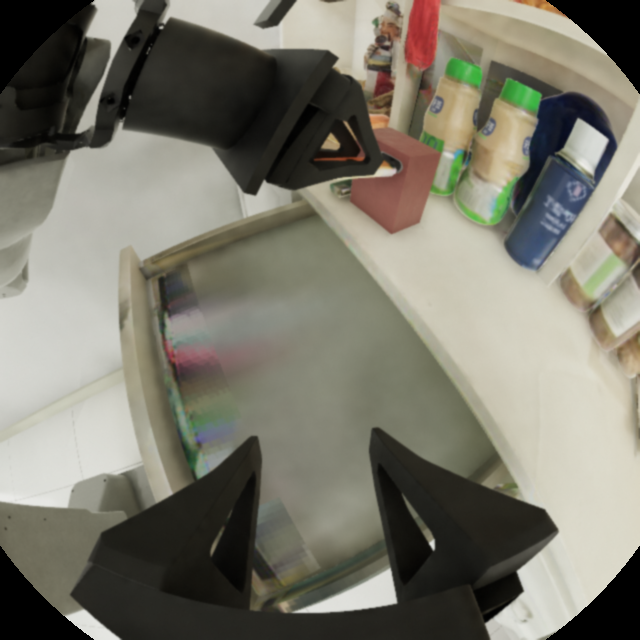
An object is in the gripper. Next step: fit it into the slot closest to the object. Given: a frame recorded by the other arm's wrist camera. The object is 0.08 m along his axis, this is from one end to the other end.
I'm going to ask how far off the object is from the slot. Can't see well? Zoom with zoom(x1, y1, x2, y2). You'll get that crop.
zoom(340, 120, 440, 220)
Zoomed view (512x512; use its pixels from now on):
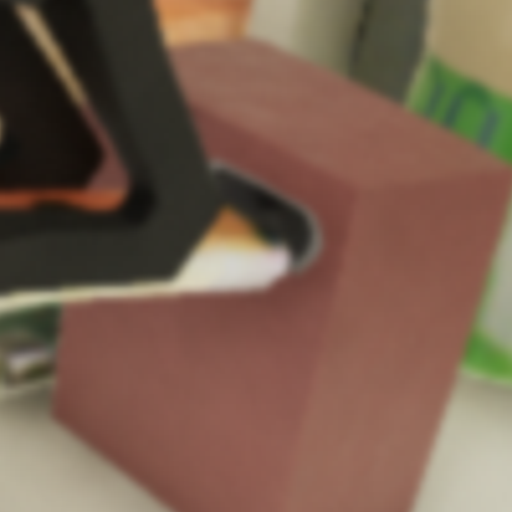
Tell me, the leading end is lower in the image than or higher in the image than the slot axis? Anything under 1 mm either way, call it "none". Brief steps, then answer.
Leading end at (239, 240), slot at (257, 216)
Gap along the axis ≈ 5.4 mm
Pushed straight in, it lands at (263, 235)
Its miss has a component of 19.9 px toward the bottom of the picture
Scale that way ≈ 6.12 px/mm
Offset = 19.9 / 6.12 = 3.3 mm
Answer: Lower
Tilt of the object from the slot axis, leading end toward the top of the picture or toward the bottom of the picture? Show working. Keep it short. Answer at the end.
Leading end at (239, 240)
10 mm back along its center line: (194, 240)
If it were straight, that would be at (193, 250)
The difference has a component of 9.3 px toward the top of the picture
At about 6.38 px/mm, that's 9.3 / 6.38 = 1.5 mm
Its back end leans asin(1.5 / 10) = 9° that way, so its leading end points toward the bottom of the picture
Answer: Down
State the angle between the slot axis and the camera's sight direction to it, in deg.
46 degrees
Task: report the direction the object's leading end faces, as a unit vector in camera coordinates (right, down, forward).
[0.83, -0.36, 0.43]
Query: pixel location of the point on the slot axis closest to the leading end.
(233, 220)
